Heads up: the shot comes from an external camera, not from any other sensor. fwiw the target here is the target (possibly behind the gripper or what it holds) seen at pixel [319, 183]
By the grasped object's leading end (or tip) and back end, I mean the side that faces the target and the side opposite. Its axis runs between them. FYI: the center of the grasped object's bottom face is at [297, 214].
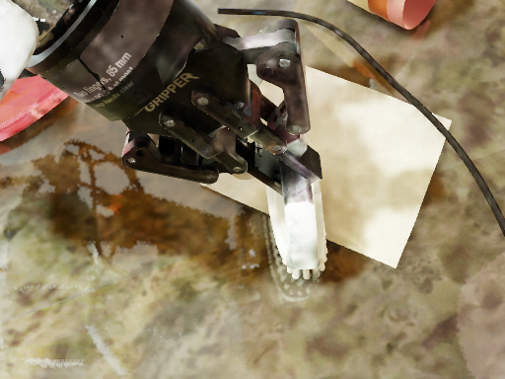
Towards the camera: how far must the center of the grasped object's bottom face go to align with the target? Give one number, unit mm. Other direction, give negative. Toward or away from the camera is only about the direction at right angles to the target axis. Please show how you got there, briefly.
Leading end at [297, 214], target at [319, 183]
Gap along the axis ≈ 3.2 mm
Pushed straight on, it lands at [296, 216]
Its miss has a component of 35.3 px closer to the camera
Scale that way ≈ 1.16 px/mm
Offset = 35.3 / 1.16 = 30.4 mm
So: -30.4
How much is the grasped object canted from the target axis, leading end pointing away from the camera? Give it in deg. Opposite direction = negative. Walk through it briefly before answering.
If it were straight, the grasped object would be seen about 29° from end-on
It's seen about 29° from end-on
Its back end leans 29 - 29 = 0°
So: 0
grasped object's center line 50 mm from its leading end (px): [300, 176]
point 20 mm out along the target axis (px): [321, 169]
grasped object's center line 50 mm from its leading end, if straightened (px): [301, 177]
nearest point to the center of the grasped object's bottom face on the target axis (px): [319, 181]
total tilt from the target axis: 2°
